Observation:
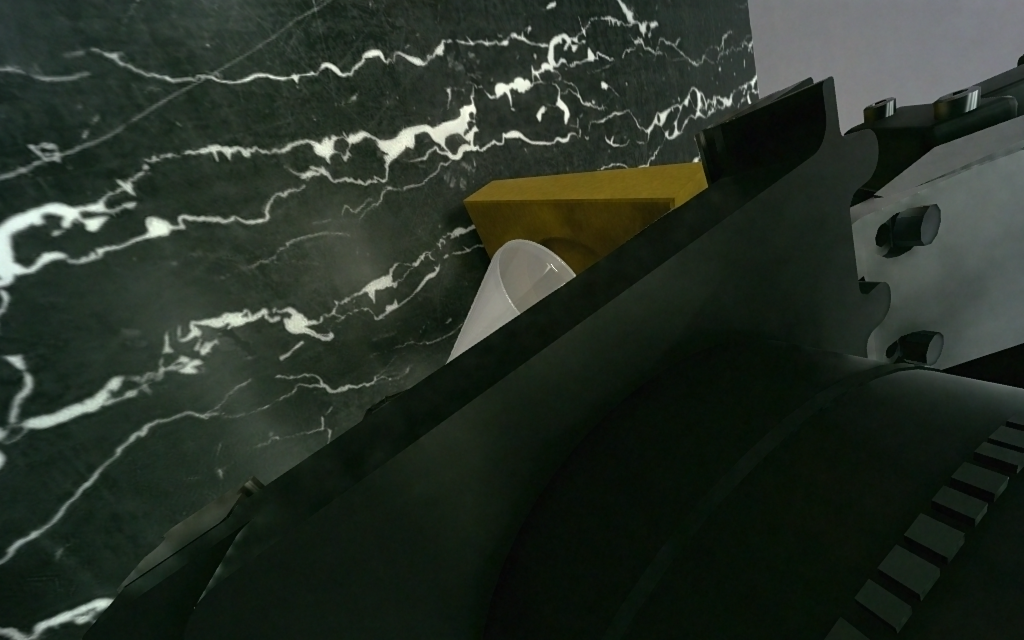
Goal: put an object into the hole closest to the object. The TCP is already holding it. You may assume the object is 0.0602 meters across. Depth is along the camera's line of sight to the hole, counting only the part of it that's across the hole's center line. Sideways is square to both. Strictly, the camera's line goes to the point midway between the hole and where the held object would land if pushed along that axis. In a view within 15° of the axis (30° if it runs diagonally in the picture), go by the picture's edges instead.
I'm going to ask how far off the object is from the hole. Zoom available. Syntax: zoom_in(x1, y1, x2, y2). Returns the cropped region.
zoom_in(380, 100, 710, 430)
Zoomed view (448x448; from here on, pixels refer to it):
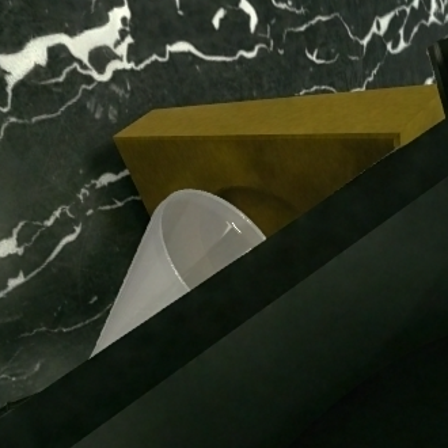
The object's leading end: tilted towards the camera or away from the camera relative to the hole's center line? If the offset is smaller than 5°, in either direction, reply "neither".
neither
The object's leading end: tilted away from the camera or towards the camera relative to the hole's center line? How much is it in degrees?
Away, 3°
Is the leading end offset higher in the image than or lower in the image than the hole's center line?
Higher
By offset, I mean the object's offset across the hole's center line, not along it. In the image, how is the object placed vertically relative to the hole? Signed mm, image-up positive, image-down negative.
+12.4 mm
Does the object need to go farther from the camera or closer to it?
Closer to the camera, by 13.8 mm.
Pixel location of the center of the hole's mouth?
x=269, y=268
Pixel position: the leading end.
x=219, y=266
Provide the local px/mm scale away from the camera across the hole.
1.7
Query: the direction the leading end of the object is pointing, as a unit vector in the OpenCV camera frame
[0.69, -0.59, 0.42]
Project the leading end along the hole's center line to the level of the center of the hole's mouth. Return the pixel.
x=228, y=258
